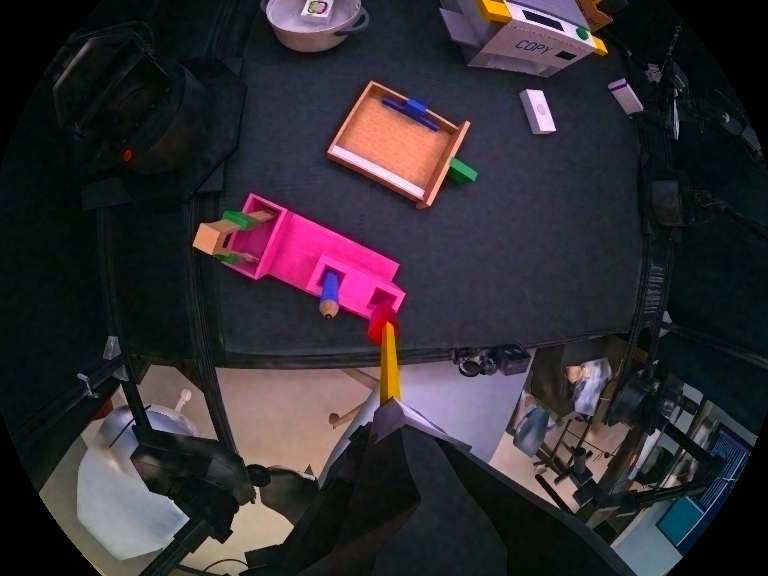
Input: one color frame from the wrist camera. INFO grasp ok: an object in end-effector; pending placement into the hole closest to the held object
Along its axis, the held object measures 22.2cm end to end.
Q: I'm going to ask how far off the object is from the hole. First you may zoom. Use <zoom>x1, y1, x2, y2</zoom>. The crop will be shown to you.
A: <zoom>340, 270, 440, 370</zoom>
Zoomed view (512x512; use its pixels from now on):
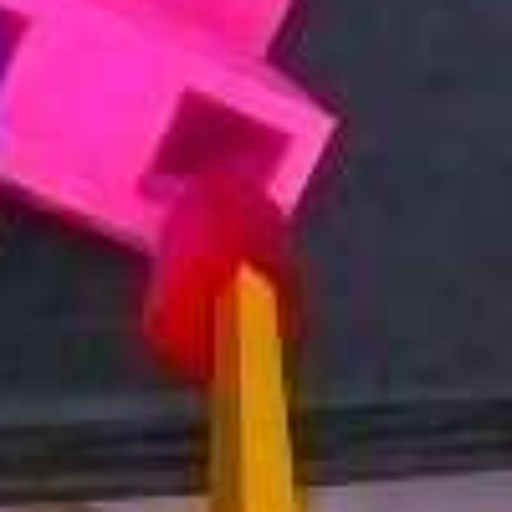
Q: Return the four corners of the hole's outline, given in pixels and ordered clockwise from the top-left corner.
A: (184, 86), (293, 137), (238, 245), (129, 197)
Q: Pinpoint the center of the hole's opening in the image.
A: (211, 167)
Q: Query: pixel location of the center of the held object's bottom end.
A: (222, 215)
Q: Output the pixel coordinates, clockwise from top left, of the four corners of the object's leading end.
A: (215, 154), (285, 208), (230, 275), (160, 223)
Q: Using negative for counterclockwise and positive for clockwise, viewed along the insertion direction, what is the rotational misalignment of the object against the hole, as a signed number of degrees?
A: +11.4°
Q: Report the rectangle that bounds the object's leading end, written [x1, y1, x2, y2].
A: [160, 154, 285, 275]
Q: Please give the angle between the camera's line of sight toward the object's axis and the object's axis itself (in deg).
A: 13.9°
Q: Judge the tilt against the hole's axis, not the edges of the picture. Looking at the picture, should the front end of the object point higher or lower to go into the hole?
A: higher
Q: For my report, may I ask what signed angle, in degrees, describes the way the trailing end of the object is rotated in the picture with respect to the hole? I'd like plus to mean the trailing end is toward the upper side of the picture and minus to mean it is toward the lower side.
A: +2.3°
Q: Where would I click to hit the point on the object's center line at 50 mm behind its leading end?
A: (221, 304)
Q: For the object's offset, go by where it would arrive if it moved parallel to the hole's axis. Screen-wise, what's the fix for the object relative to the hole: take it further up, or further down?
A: Take it further up on the screen.
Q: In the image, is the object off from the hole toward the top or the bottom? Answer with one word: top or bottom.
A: bottom
